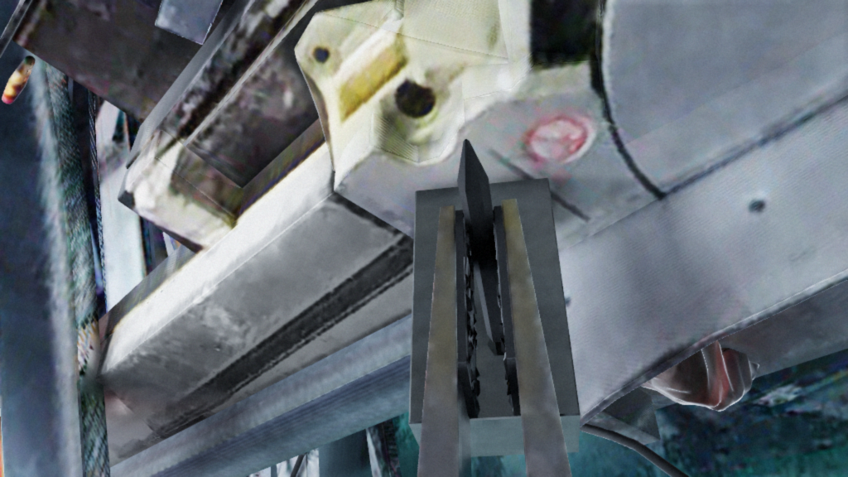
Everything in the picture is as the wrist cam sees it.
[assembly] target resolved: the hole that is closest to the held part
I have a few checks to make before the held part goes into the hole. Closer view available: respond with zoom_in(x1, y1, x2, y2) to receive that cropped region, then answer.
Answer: zoom_in(450, 280, 550, 380)
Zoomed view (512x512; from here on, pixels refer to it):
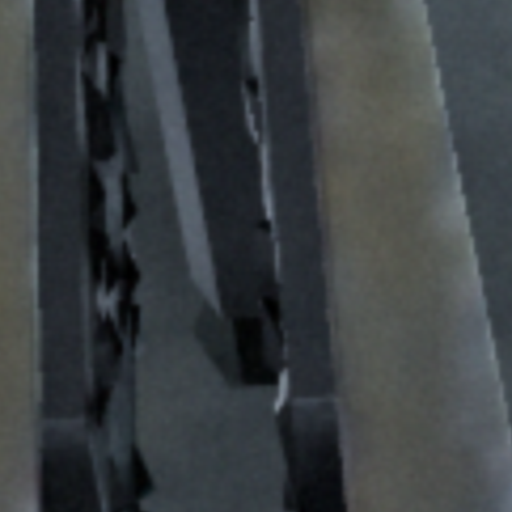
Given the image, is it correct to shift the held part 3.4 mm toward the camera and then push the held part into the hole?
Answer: Yes. It's already straight, so go ahead.
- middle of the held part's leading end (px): (249, 275)
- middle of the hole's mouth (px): (264, 324)
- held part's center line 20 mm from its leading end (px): (224, 125)
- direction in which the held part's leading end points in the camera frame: [0.17, 0.58, 0.79]
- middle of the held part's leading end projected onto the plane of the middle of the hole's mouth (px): (250, 282)
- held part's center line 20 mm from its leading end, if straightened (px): (225, 120)
